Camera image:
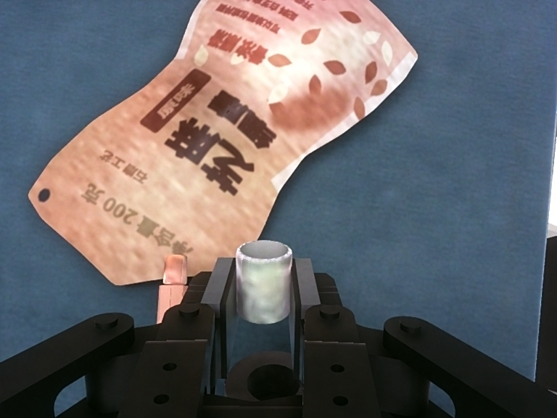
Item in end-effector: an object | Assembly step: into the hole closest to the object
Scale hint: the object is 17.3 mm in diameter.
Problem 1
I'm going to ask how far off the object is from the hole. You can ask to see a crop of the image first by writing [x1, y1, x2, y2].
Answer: [170, 148, 440, 418]
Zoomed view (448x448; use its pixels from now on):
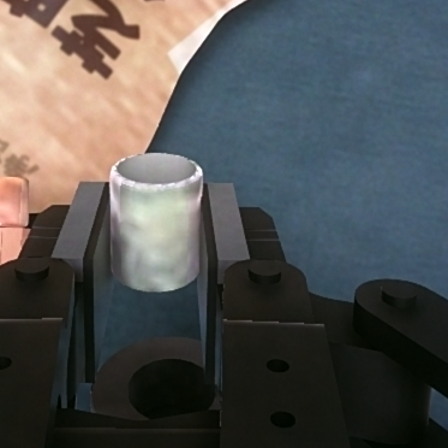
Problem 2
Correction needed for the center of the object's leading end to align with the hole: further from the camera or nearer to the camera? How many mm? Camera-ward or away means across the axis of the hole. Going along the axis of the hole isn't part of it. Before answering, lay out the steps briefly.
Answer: Leading end at [155, 270], hole at [171, 389]
Gap along the axis ≈ 27.6 mm
Pushed straight in, it lands at [155, 381]
Its miss has a component of 7.6 px further from the camera
Scale that way ≈ 3.46 px/mm
Offset = 7.6 / 3.46 = 2.2 mm
Final answer: 2.2 mm nearer
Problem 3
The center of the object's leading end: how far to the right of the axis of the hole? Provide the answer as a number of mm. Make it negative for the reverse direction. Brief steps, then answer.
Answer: Leading end at [155, 270], hole at [171, 389]
Gap along the axis ≈ 27.6 mm
Pushed straight in, it lands at [155, 381]
Its miss has a component of 16.5 px to the left
Scale that way ≈ 4.8 px/mm
Offset = 16.5 / 4.8 = 3.4 mm
Final answer: -3.4
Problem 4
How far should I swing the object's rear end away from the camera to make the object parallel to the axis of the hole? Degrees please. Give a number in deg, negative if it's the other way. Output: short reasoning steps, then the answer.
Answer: If it were straight, the object would be seen about 55° from end-on
It's seen about 61° from end-on
Its rear end leans 61 - 55 = 6° further from the camera, so its leading end points nearer to the camera
Final answer: -6
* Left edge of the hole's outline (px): [127, 389]
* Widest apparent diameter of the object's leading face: 89 px
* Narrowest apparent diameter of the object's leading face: 45 px
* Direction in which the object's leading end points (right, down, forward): [-0.02, 0.95, 0.30]
